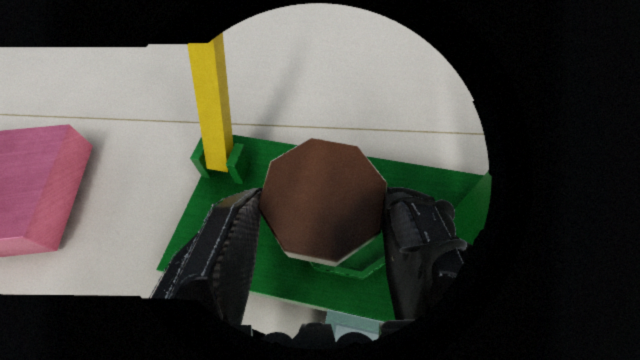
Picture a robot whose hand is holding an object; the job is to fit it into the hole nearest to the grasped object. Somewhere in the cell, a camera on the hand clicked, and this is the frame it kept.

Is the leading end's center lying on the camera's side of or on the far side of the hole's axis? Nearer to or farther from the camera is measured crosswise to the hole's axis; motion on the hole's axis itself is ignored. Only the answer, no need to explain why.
camera's side
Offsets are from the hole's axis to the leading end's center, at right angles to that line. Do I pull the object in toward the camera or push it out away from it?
Push it out away from the camera, 7.4 mm.
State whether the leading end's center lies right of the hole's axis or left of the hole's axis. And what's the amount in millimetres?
left, 11.5 mm
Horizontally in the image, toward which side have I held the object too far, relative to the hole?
The left.
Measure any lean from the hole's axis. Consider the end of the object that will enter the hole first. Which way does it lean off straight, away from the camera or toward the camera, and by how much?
Away from the camera, 10°
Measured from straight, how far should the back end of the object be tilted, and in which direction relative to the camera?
10°, away from the camera
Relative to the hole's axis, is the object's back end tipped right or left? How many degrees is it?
right, 1°
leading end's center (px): (323, 207)
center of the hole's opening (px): (348, 218)
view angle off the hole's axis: 24°
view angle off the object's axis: 15°
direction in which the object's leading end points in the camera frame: [0.01, 0.35, 0.94]
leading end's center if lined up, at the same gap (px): (352, 194)
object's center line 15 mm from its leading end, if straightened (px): (322, 190)
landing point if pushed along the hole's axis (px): (323, 230)
